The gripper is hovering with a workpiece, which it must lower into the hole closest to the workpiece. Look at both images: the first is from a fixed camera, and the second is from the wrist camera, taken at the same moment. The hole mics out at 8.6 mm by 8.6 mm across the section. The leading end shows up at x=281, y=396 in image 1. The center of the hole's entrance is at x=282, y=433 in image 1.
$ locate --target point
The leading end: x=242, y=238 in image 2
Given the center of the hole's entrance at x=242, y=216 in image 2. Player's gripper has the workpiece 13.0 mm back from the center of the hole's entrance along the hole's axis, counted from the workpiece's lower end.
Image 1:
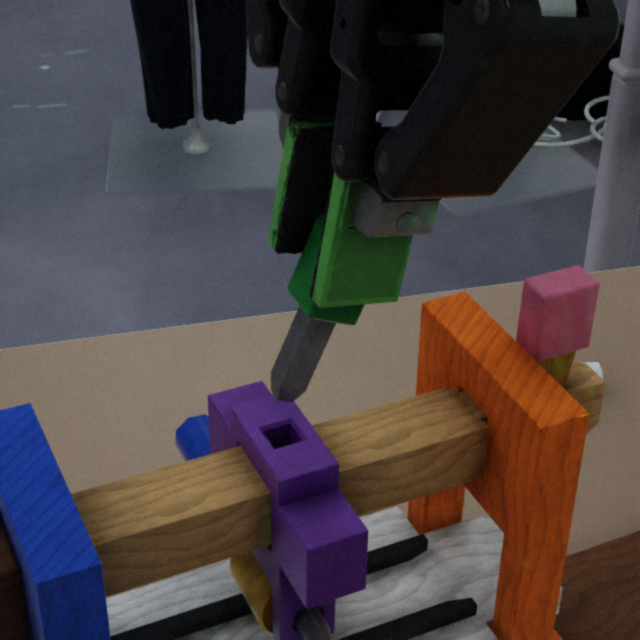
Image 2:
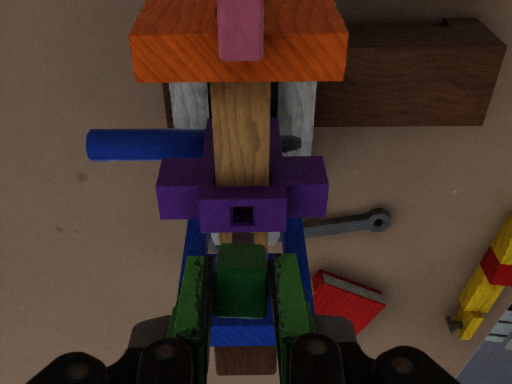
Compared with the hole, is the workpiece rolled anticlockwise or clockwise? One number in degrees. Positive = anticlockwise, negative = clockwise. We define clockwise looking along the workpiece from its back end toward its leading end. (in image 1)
-3
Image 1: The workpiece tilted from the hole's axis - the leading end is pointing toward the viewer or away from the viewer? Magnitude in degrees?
10° toward
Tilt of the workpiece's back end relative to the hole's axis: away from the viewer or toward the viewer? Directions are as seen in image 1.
Away
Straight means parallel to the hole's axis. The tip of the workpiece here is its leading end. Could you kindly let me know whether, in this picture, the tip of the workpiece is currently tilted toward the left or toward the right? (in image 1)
The tip is tilted toward the left.
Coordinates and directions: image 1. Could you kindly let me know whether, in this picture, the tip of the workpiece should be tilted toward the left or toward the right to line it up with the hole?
The tip should be tilted toward the right.
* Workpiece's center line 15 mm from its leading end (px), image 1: x=301, y=350
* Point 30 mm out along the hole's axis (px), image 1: x=281, y=346
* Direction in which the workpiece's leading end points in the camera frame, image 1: [-0.38, 0.85, 0.37]
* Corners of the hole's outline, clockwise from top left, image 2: x=231, y=207, x=254, y=207, x=254, y=224, x=231, y=225
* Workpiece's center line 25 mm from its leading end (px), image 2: x=241, y=261
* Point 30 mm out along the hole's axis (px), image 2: x=242, y=269
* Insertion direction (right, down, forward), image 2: [-0.02, -0.60, 0.80]
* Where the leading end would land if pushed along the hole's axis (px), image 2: x=242, y=216
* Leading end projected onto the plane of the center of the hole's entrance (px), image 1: x=281, y=433
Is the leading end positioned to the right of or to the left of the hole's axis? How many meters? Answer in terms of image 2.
0.0000 m
